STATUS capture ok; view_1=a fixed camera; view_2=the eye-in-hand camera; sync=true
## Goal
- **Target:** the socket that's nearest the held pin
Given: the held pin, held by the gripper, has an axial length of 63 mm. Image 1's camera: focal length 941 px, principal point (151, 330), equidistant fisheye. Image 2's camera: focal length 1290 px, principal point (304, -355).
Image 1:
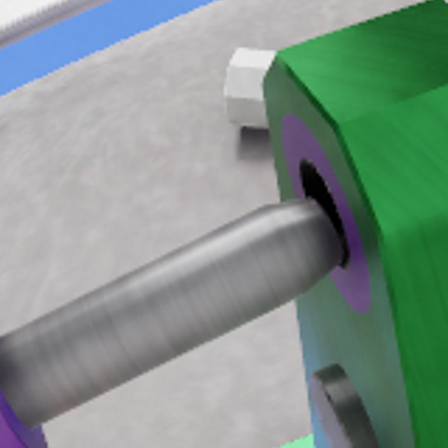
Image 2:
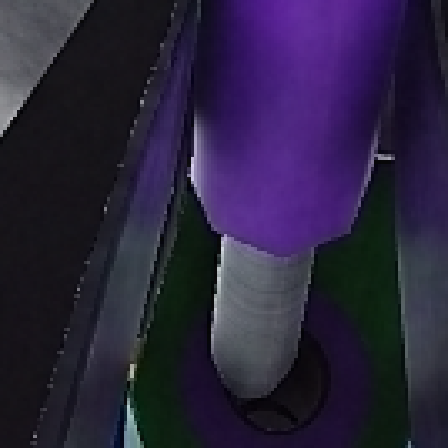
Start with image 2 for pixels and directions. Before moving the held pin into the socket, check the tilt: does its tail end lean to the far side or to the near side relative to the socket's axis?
far side
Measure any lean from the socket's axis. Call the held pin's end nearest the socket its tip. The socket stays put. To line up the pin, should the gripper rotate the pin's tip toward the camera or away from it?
Rotate the tip 4° away from the camera.
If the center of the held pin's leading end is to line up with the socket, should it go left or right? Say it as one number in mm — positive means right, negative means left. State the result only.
3
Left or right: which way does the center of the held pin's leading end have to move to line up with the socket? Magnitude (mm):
3 mm right
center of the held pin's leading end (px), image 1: (327, 228)
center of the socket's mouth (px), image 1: (325, 213)
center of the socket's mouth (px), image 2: (276, 376)
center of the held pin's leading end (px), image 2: (250, 367)
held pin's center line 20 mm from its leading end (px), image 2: (269, 240)
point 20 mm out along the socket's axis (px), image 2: (296, 266)
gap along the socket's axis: 1 mm
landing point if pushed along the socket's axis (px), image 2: (249, 372)
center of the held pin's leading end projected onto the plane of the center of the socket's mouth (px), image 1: (336, 224)
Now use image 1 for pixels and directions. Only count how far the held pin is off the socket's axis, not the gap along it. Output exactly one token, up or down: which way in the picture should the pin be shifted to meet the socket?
up
